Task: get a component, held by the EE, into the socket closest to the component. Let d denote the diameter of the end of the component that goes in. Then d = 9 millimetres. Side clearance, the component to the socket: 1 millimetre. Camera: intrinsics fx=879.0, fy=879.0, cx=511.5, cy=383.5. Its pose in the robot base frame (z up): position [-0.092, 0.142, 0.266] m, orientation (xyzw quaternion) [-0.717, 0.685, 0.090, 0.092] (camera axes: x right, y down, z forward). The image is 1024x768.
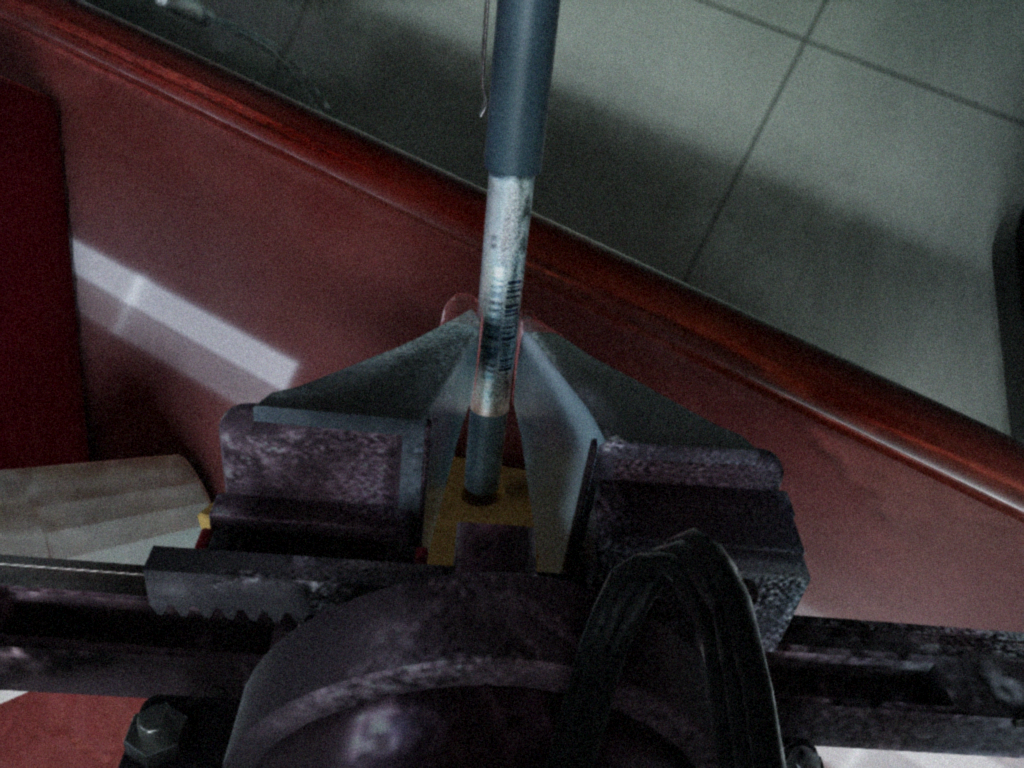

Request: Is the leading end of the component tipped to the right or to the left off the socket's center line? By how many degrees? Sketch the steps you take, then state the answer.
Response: Leading end at (481,487)
50 mm back along its center line: (500,296)
If it were straight, that would be at (457,298)
The difference has a component of 42.3 px to the right
At about 4.59 px/mm, that's 42.3 / 4.59 = 9.2 mm
Its rear end leans asin(9.2 / 50) = 11° that way, so its leading end points to the left
So: Left, 11 degrees
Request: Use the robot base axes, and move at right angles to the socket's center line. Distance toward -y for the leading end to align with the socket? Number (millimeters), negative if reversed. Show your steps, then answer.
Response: Move to the right ≈ 0.2 mm, along [0.17, -0.94, -0.30]
Move further from the camera ≈ 4.0 mm, along [0.46, 0.34, -0.82]
y: 0.2 × -0.94 + 4.0 × 0.34 = 1.2 mm
So: -1.2
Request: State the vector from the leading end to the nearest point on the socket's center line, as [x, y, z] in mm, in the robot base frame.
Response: [1.9, 1.2, -3.3]
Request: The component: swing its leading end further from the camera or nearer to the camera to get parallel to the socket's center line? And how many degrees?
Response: 0 degrees
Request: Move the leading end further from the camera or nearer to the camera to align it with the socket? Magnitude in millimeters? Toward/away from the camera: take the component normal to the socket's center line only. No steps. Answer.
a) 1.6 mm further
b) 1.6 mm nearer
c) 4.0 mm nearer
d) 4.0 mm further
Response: d
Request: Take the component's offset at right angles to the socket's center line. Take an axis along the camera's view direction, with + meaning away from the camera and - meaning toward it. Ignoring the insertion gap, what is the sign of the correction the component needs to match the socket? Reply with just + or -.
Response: +
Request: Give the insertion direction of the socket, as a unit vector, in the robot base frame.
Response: [-0.87, 0.00, -0.49]
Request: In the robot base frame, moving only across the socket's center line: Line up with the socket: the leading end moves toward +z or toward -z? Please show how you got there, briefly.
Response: Move to the right ≈ 0.2 mm, along [0.17, -0.94, -0.30]
Move further from the camera ≈ 4.0 mm, along [0.46, 0.34, -0.82]
z: 0.2 × -0.3 + 4.0 × -0.82 = -3.3 mm
So: -z
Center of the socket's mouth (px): (483,493)
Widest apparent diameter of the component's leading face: 35 px
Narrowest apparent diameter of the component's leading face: 20 px
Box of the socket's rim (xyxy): [461, 480, 504, 506]
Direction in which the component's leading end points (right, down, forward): [-0.10, 0.89, 0.45]
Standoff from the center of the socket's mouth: 4.5 mm
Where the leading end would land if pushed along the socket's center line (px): (483,502)
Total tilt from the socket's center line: 11 degrees
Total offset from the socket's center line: 4.0 mm
